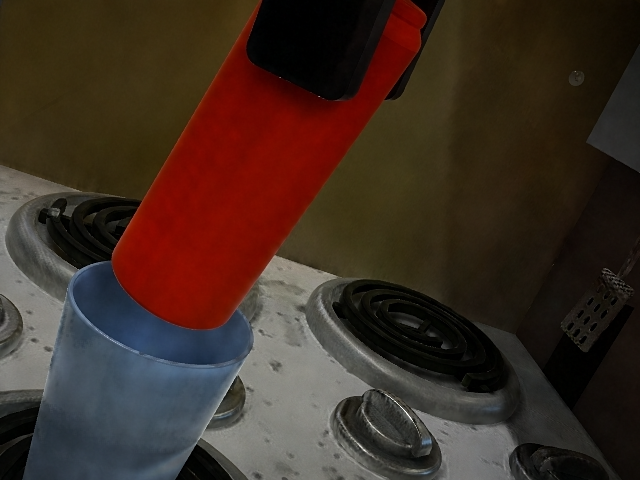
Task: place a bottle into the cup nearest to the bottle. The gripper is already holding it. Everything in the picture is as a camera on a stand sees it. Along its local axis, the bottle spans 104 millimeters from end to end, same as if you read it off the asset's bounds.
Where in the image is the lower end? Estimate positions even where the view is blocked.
[171, 286]

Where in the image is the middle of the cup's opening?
[164, 310]

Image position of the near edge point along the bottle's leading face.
[157, 320]

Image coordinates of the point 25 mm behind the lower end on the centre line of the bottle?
[221, 209]

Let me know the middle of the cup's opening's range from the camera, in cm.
19.0 cm

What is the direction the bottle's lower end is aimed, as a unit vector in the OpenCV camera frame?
[-0.55, 0.76, 0.35]

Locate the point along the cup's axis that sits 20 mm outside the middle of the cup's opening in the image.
[190, 241]

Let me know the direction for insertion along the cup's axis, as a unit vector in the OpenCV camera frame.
[-0.38, 0.87, 0.31]

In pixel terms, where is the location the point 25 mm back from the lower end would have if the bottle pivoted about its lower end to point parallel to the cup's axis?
[204, 197]

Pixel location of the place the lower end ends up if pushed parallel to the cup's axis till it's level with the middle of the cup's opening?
[162, 310]

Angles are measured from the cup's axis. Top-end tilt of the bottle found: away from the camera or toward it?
The top end is tilted 5° toward the camera.

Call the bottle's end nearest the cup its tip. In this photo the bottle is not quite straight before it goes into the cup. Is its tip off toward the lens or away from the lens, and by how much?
Away from the lens, 5°

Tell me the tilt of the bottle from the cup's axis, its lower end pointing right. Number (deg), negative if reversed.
-11

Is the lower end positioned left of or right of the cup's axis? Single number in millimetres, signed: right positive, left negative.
-1

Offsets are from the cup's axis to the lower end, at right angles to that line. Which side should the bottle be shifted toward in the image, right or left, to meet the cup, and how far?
Right, 1 mm
